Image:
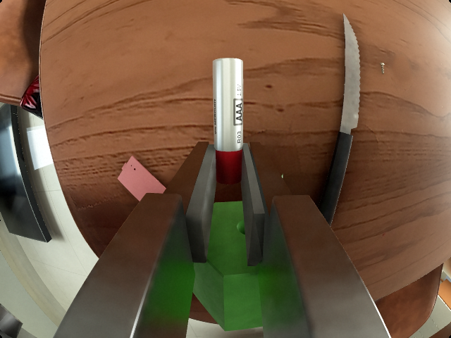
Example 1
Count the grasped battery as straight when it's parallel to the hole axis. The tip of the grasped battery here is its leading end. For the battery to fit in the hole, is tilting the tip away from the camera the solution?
No
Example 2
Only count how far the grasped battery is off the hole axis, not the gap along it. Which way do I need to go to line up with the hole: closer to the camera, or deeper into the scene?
Closer to the camera.
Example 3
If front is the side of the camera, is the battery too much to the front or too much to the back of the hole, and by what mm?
Too much to the back, 6.2 mm.
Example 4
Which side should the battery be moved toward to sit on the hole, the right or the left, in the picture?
right
